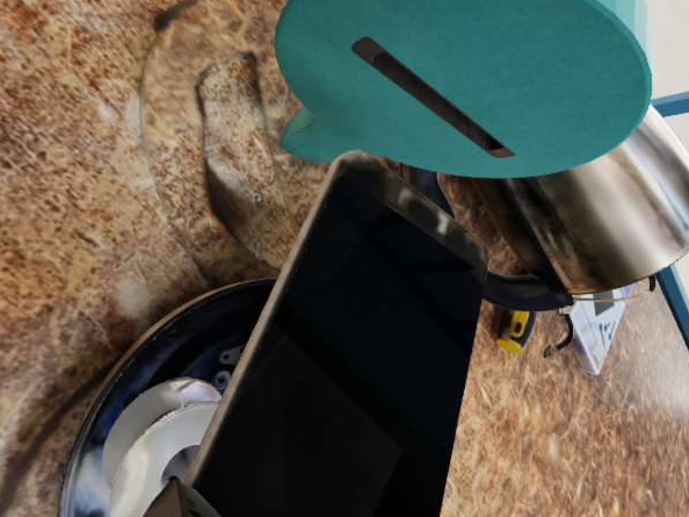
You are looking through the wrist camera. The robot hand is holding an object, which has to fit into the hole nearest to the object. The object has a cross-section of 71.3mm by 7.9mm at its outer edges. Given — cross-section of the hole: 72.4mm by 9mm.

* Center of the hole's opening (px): [443, 109]
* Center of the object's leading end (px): [423, 201]
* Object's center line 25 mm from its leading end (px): [402, 268]
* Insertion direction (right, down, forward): [0.24, -0.92, 0.32]
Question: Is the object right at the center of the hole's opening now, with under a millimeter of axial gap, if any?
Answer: No
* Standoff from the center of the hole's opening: 4.05 cm
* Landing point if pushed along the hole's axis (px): [446, 101]
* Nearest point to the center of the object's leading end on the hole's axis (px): [421, 205]
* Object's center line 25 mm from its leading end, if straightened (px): [407, 273]
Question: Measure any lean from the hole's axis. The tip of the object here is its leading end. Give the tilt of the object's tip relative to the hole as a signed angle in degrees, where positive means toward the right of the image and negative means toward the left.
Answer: +4.0°
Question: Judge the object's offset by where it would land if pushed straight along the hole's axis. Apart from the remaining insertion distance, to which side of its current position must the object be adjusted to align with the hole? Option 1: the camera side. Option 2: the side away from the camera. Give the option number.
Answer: 2
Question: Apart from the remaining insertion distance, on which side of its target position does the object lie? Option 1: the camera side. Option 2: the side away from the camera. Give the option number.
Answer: 1
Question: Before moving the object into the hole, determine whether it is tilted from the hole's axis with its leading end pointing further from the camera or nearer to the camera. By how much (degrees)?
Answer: 10.5° further
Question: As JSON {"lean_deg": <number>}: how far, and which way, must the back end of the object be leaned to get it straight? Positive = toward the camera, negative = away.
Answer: {"lean_deg": -10.5}
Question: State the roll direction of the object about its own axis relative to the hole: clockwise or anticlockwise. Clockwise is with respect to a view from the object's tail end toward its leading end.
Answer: Anticlockwise
